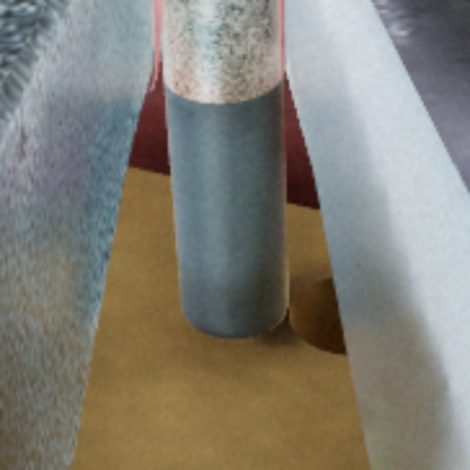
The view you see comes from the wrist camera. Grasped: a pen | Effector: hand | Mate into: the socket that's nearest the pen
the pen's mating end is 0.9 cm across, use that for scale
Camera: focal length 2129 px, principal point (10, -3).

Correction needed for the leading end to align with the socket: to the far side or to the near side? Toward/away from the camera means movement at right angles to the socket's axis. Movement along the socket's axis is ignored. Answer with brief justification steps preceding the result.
Leading end at (234, 311), socket at (357, 314)
Gap along the axis ≈ 2.2 mm
Pushed straight in, it lands at (236, 333)
Its miss has a component of 14.0 px to the near side
Scale that way ≈ 7.44 px/mm
Offset = 14.0 / 7.44 = 1.9 mm
So: Far side

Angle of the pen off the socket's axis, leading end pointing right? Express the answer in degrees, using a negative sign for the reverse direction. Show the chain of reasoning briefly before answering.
Leading end at (234, 311)
20 mm back along its center line: (224, 99)
If it were straight, that would be at (218, 99)
The difference has a component of 5.9 px right
At about 13.13 px/mm, that's 5.9 / 13.13 = 0.4 mm
Its tail end leans asin(0.4 / 20) = 1° that way, so its leading end points left
So: -1
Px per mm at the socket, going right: 12.4
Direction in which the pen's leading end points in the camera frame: [0.09, 0.88, 0.47]
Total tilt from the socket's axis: 1°
